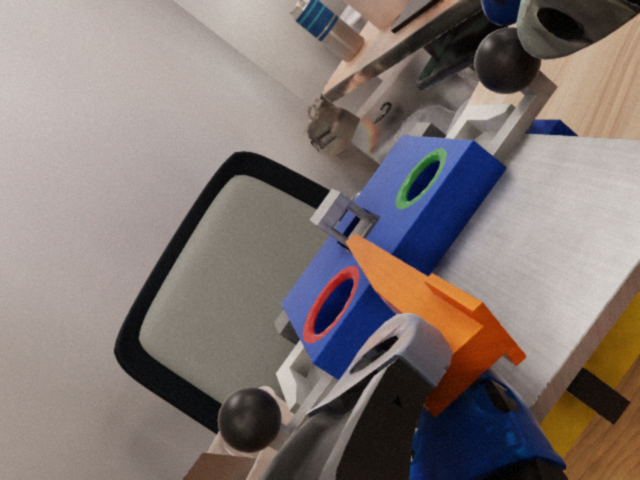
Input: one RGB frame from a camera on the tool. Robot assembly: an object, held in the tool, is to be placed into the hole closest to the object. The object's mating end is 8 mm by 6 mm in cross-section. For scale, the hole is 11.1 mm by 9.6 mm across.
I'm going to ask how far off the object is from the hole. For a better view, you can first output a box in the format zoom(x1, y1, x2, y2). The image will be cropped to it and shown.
zoom(270, 170, 390, 290)
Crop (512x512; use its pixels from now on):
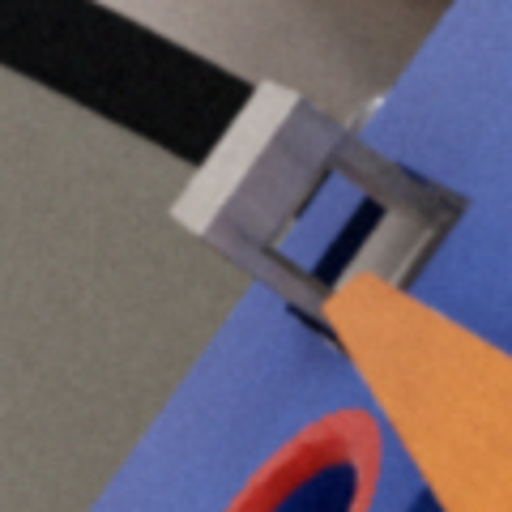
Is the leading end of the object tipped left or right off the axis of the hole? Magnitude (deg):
0°
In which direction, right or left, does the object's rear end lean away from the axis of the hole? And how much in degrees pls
0°
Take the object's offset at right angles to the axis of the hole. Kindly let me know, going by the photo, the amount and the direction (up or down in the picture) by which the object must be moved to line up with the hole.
Up, 2.4 mm
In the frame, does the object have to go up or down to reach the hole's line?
It has to go up in the frame.
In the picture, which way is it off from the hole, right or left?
left
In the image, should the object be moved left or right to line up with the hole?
Right
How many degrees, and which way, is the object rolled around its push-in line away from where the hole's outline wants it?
13° clockwise.
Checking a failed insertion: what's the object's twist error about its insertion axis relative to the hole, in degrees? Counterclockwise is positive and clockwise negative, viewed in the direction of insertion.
-13°
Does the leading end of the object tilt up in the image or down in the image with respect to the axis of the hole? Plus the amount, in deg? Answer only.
down, 1°
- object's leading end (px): (370, 323)
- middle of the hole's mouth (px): (349, 239)
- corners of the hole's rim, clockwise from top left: (333, 160), (428, 230), (366, 316), (270, 248)
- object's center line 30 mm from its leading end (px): (480, 396)
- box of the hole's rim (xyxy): [270, 160, 428, 316]
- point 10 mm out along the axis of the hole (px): (378, 257)
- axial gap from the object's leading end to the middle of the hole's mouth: 26.5 mm
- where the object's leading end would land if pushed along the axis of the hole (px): (295, 267)
